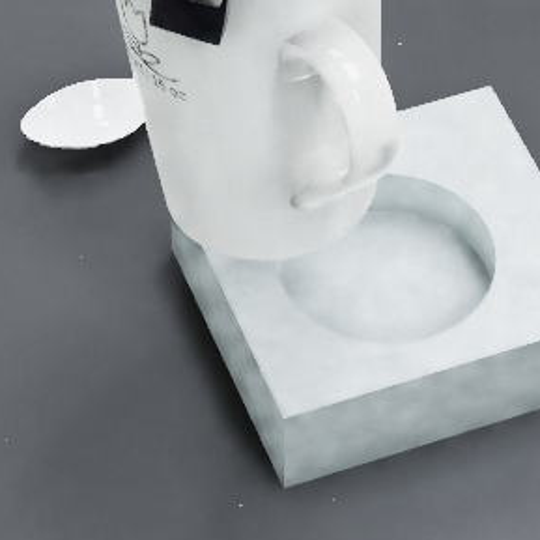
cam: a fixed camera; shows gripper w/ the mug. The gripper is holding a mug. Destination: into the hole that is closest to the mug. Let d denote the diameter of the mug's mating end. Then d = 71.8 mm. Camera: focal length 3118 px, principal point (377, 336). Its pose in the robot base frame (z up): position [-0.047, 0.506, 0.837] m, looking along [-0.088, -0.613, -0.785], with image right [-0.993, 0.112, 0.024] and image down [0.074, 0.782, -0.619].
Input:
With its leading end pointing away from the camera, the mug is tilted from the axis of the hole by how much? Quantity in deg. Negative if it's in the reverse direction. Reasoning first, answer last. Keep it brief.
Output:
Leading end at (271, 186)
50 mm back along its center line: (258, 73)
If it were straight, that would be at (270, 80)
The difference has a component of 8.0 px farther from the camera
At about 2.35 px/mm, that's 8.0 / 2.35 = 3.4 mm
Its upper end leans asin(3.4 / 50) = 4° that way, so its leading end points closer to the camera
Answer: -4
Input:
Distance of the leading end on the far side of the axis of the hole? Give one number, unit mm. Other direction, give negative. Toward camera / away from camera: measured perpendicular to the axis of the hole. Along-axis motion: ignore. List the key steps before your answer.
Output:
Leading end at (271, 186), hole at (386, 256)
Gap along the axis ≈ 33.8 mm
Pushed straight in, it lands at (271, 252)
Its miss has a component of 1.6 px farther from the camera
Scale that way ≈ 2.31 px/mm
Offset = 1.6 / 2.31 = 0.7 mm
Answer: 0.7
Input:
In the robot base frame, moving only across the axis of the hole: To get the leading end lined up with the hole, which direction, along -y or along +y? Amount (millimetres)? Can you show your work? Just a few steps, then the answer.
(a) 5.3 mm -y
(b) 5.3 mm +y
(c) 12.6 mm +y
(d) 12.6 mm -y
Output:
Move right ≈ 38.2 mm, along [-0.99, 0.12, 0.00]
Move farther from the camera ≈ -0.7 mm, along [-0.12, -0.99, 0.00]
y: 38.2 × 0.12 + -0.7 × -0.99 = 5.3 mm
Answer: b
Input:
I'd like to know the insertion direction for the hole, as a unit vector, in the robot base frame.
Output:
[0.00, 0.00, -1.00]
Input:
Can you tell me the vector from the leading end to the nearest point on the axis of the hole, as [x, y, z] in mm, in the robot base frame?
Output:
[-37.8, 5.1, 0.0]
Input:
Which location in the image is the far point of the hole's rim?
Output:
(386, 173)
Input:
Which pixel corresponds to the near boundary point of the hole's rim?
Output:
(385, 343)
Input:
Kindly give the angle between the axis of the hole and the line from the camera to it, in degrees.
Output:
40°
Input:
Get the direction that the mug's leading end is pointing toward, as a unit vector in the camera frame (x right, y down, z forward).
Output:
[0.05, 0.67, 0.74]
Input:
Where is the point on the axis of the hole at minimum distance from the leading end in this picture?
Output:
(388, 190)
